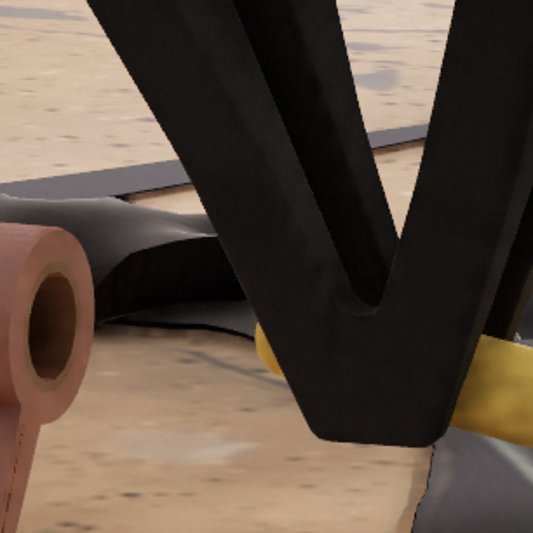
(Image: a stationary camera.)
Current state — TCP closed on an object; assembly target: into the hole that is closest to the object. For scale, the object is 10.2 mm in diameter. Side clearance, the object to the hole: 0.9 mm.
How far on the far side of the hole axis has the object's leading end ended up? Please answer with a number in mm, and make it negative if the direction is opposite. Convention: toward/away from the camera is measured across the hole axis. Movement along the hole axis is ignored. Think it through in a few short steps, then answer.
Leading end at (264, 326), hole at (52, 326)
Gap along the axis ≈ 24.6 mm
Pushed straight in, it lands at (61, 307)
Its miss has a component of 7.0 px away from the camera
Scale that way ≈ 3.87 px/mm
Offset = 7.0 / 3.87 = 1.8 mm
So: 1.8
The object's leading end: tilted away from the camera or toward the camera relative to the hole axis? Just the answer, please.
Toward
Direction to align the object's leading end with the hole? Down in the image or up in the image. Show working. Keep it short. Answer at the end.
Leading end at (264, 326), hole at (52, 326)
Gap along the axis ≈ 24.6 mm
Pushed straight in, it lands at (61, 307)
Its miss has a component of 19.9 px up in the image
Scale that way ≈ 9.01 px/mm
Offset = 19.9 / 9.01 = 2.2 mm
So: Down
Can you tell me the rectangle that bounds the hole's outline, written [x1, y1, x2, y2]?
[28, 272, 76, 380]
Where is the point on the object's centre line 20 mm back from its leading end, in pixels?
(432, 371)
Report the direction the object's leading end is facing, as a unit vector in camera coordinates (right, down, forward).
[-0.90, -0.24, 0.38]
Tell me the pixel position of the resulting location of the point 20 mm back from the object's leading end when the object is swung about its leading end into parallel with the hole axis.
(434, 341)
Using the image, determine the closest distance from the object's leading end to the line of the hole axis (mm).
2.9
